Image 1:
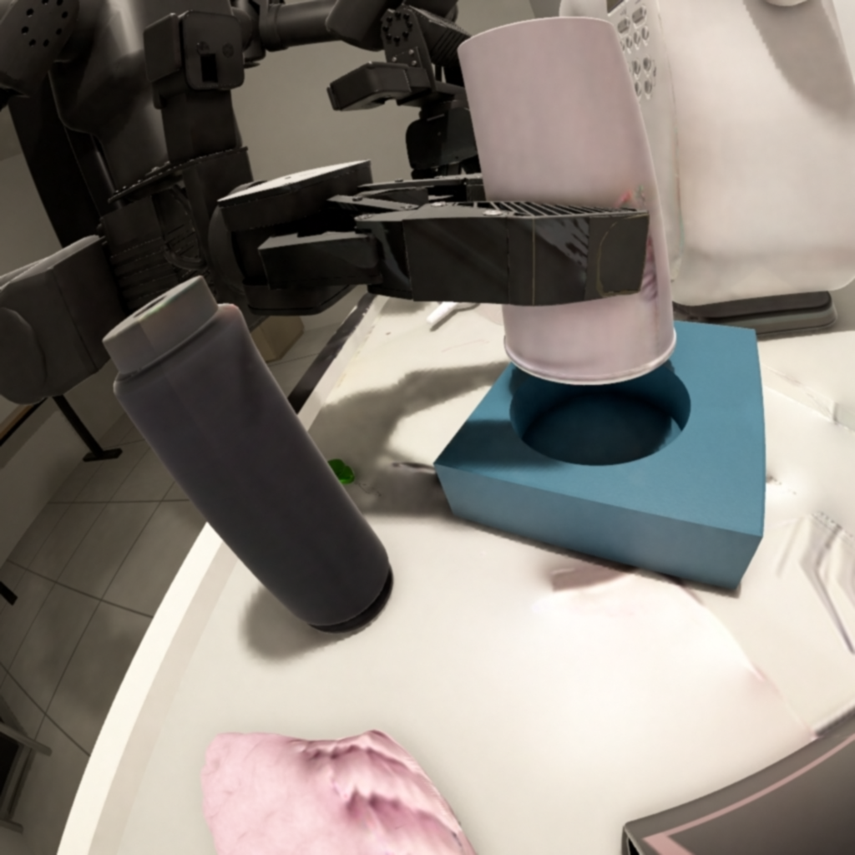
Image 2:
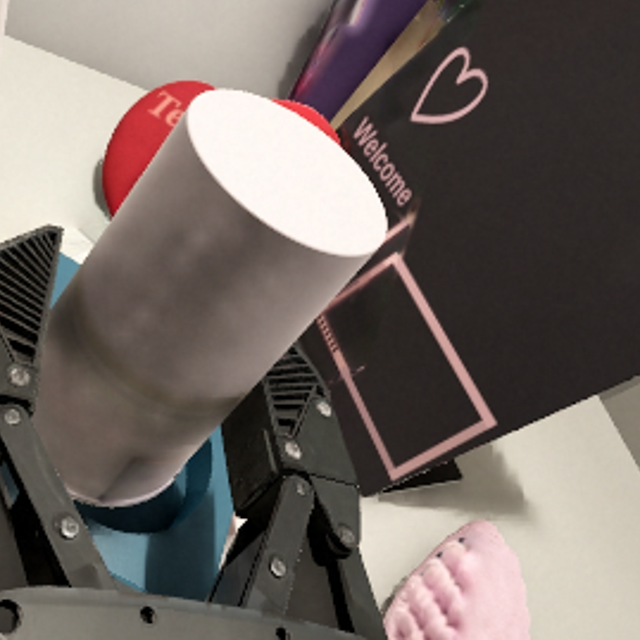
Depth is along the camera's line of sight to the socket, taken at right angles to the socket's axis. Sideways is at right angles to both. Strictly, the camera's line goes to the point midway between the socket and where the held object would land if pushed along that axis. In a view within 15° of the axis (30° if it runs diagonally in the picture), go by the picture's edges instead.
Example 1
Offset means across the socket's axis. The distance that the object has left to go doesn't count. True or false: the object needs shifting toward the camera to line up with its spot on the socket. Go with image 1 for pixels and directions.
True
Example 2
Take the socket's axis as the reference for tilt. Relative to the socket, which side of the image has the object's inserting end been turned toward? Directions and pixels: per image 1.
Left
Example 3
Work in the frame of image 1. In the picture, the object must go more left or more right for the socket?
More right
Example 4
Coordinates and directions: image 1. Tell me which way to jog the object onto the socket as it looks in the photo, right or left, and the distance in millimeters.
Right, 1.9 millimeters
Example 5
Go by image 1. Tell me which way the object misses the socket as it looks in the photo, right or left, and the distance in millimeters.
Left, 1.9 millimeters
